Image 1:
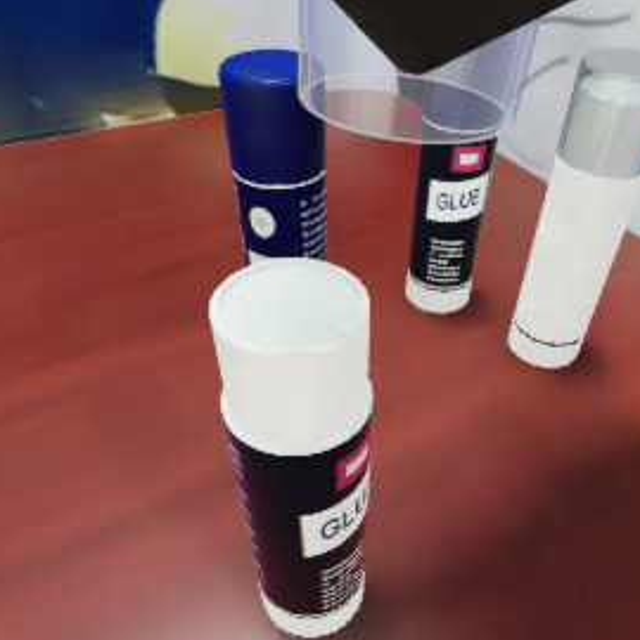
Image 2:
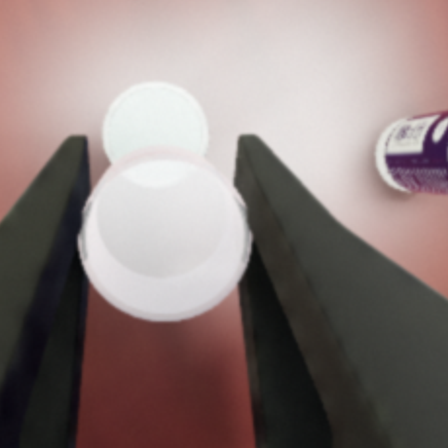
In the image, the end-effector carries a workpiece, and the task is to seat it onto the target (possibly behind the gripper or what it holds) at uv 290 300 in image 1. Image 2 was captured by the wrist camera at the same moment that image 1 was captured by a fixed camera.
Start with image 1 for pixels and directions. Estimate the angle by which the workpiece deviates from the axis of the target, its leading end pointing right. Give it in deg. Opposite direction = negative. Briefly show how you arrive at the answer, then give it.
Leading end at (406, 103)
10 mm back along its center line: (419, 3)
If it were straight, that would be at (413, 4)
The difference has a component of 6.3 px right
At about 9.54 px/mm, that's 6.3 / 9.54 = 0.7 mm
Its rear end leans asin(0.7 / 10) = 4° that way, so its leading end points left
So: -4
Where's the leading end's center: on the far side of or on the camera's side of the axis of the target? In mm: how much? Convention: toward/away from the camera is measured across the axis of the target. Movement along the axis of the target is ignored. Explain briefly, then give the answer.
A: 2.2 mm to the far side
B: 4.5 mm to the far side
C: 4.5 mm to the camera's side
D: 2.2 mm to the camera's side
Leading end at (406, 103), target at (290, 300)
Gap along the axis ≈ 25.3 mm
Pushed straight on, it lands at (393, 282)
Its miss has a component of 18.6 px away from the camera
Scale that way ≈ 4.16 px/mm
Offset = 18.6 / 4.16 = 4.5 mm
So: B
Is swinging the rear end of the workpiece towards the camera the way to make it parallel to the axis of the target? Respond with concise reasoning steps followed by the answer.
If it were straight, the workpiece would be seen about 71° from end-on
It's seen about 74° from end-on
Its rear end leans 74 - 71 = 3° away from the camera, so its leading end points towards the camera
So: Yes
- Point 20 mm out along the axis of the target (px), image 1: (279, 163)
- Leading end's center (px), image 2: (161, 215)
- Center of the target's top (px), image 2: (155, 133)
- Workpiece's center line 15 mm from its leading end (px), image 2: (163, 229)
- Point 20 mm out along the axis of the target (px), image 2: (153, 130)
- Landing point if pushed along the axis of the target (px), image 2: (163, 205)
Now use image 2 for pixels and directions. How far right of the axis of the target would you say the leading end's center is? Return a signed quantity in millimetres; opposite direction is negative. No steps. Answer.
1.6
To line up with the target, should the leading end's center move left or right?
Left
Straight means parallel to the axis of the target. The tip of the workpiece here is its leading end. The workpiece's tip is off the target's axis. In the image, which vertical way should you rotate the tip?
Down
